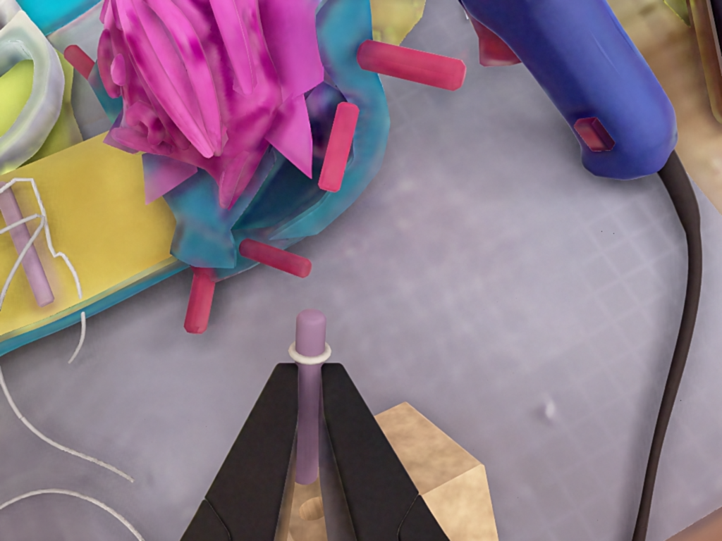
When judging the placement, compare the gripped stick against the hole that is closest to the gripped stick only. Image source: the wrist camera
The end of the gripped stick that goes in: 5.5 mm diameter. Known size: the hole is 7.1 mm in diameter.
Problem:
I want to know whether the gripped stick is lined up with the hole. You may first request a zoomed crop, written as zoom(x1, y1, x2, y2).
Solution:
zoom(170, 340, 360, 530)
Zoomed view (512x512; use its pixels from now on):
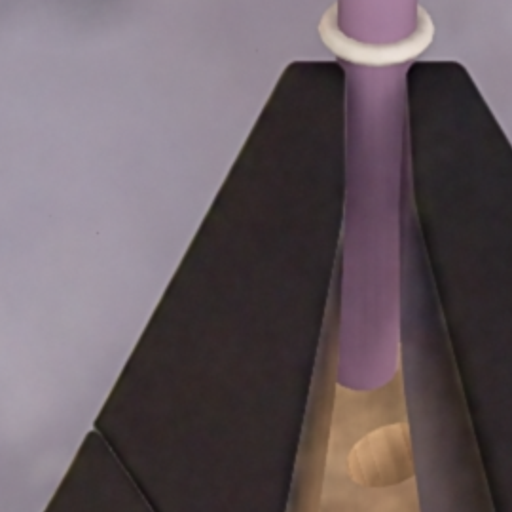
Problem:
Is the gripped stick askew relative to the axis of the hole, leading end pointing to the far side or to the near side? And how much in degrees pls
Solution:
12° to the far side
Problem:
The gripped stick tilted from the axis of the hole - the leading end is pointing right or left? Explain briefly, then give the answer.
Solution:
Leading end at (362, 371)
30 mm back along its center line: (375, 52)
If it were straight, that would be at (259, 33)
The difference has a component of 103.9 px right
At about 14.18 px/mm, that's 103.9 / 14.18 = 7.3 mm
Its tail end leans asin(7.3 / 30) = 14° that way, so its leading end points left
Answer: left
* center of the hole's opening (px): (389, 454)
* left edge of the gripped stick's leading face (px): (326, 377)
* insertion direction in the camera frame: [0.22, 0.92, 0.32]
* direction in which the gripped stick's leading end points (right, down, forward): [-0.07, 0.89, 0.44]
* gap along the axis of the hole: 8.4 mm
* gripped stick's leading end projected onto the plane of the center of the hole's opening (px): (388, 457)
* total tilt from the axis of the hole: 18°
